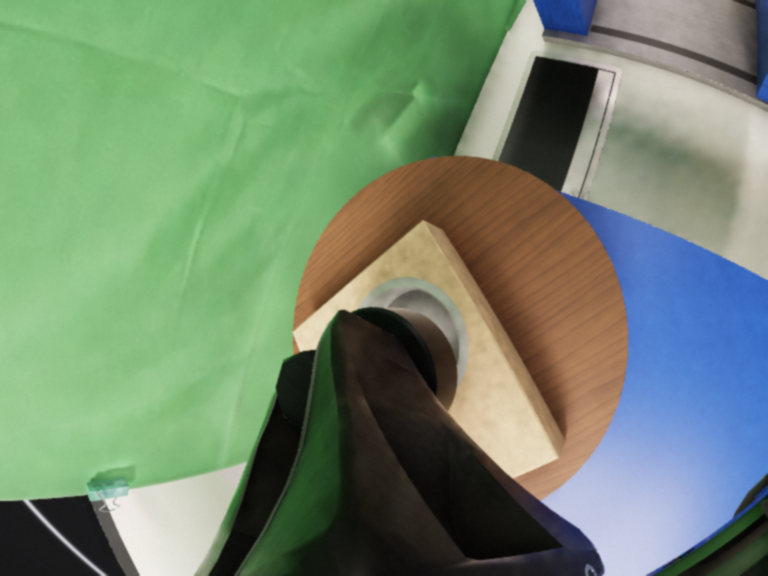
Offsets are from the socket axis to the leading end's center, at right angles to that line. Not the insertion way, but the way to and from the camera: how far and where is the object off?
4.0 mm too close to the camera
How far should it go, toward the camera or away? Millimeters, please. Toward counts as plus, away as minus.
-4.0 mm
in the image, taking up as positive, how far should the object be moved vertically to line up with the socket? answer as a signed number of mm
+8.5 mm
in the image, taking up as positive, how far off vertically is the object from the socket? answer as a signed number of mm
-8.5 mm
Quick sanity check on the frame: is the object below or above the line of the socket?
Below
